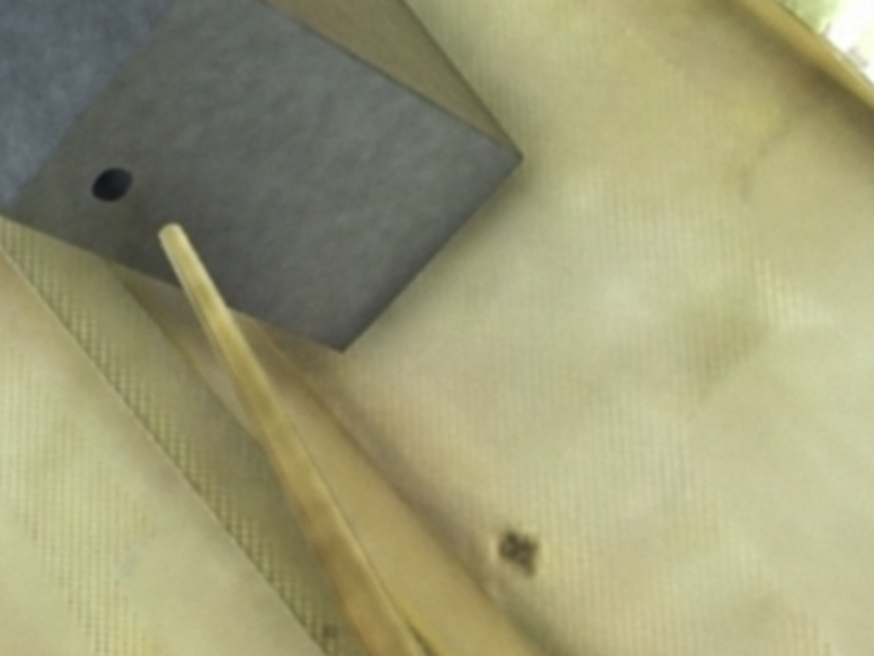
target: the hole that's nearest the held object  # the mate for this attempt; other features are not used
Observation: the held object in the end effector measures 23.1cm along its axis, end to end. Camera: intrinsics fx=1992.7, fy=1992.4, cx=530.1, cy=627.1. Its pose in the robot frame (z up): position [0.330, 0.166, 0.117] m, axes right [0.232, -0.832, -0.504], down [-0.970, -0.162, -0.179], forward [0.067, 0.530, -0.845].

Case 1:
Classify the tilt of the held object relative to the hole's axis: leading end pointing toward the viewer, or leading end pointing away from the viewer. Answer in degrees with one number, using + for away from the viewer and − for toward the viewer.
0
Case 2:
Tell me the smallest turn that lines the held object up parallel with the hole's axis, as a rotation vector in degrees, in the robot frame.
[1, -1, 3]
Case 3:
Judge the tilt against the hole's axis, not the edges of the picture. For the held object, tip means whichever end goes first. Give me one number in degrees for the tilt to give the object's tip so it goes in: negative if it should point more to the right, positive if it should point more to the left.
+3°
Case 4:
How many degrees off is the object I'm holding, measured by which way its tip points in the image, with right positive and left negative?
3°
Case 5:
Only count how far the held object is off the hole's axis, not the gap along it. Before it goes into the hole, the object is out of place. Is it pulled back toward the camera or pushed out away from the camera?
Pushed out
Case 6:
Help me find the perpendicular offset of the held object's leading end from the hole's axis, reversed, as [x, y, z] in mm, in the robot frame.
[-1.6, 1.4, 2.7]
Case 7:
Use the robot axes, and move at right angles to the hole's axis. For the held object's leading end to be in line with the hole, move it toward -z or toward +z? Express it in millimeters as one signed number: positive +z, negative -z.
2.7
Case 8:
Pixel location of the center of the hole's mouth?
(112, 184)
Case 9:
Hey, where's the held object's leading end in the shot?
(170, 232)
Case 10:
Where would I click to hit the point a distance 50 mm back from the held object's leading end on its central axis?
(331, 534)
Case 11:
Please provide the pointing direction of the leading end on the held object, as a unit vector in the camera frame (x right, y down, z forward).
[-0.45, -0.77, 0.45]
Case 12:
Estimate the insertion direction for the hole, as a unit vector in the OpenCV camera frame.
[-0.49, -0.74, 0.45]
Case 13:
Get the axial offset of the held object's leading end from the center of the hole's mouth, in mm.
10.1 mm
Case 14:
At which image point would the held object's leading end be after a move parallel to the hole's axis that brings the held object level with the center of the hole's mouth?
(137, 180)
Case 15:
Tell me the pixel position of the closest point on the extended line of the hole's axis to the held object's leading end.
(144, 237)
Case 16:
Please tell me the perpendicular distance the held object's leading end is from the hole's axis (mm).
3.4 mm
